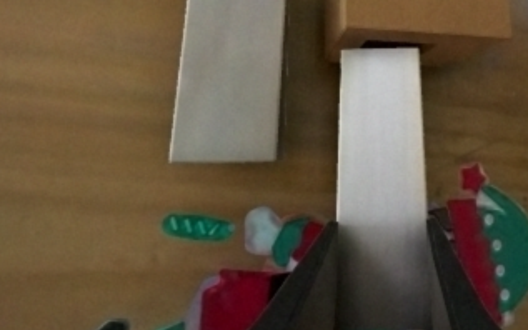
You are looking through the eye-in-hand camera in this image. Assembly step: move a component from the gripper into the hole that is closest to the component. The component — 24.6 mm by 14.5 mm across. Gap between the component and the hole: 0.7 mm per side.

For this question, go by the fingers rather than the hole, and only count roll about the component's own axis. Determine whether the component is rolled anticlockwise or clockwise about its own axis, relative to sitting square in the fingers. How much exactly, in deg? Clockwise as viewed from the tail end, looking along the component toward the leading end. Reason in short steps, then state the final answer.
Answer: Across its leading end, its midline runs from [343, 56] to [417, 55]
Square in the fingers, that would run from [343, 57] to [417, 55]
So it's rolled about 1° clockwise
Answer: 1° clockwise
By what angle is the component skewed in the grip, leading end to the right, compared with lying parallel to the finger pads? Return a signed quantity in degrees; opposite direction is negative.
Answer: 0
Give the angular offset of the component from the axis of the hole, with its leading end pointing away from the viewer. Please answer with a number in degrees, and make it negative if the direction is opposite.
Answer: 9
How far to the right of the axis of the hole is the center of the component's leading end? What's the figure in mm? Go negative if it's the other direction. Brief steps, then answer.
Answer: Leading end at [380, 56], hole at [396, 48]
Gap along the axis ≈ 5.0 mm
Pushed straight in, it lands at [380, 41]
Its miss has a component of 16.0 px to the left
Scale that way ≈ 2.89 px/mm
Offset = 16.0 / 2.89 = 5.5 mm
Answer: -5.5
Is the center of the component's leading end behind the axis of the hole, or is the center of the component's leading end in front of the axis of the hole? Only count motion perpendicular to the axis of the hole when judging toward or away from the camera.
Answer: in front
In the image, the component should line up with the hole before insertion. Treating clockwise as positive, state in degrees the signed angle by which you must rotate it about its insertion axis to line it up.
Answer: +17°
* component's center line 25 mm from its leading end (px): [381, 131]
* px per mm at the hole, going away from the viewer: 0.7
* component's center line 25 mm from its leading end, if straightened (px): [382, 132]
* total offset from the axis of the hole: 10.4 mm
